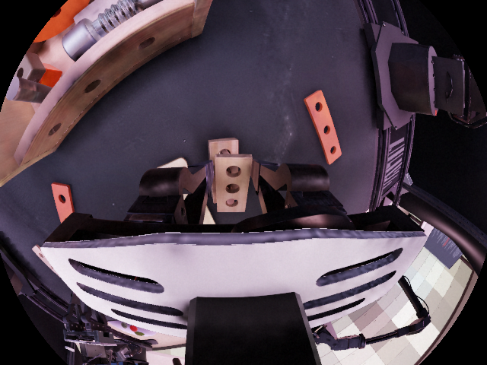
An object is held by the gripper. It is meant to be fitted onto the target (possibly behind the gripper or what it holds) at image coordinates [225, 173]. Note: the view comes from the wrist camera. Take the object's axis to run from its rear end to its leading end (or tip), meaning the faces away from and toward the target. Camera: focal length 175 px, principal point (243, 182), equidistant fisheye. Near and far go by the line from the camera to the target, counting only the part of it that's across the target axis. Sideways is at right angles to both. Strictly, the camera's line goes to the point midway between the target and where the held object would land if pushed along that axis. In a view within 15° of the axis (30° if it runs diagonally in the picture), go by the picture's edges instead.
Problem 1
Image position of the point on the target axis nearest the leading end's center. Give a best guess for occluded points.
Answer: (231, 184)

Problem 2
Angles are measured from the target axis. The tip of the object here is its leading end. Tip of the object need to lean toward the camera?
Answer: No

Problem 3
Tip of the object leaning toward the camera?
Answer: Yes

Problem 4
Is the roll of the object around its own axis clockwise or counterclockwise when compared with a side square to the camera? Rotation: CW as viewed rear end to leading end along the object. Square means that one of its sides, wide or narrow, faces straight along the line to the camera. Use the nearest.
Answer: clockwise

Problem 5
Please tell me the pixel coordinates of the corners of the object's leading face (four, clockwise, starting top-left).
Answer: (215, 153), (251, 154), (244, 208), (217, 208)

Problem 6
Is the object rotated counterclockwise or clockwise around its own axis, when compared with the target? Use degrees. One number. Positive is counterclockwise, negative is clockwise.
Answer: -1

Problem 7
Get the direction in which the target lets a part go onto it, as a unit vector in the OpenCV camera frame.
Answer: [-0.32, -0.43, 0.84]

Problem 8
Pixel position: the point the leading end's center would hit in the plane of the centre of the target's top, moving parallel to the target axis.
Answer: (225, 173)

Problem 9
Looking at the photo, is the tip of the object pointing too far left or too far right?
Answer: It's pointing too far right.

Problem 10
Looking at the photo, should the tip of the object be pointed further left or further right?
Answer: It should be pointed further left.

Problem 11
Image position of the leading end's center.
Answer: (231, 185)
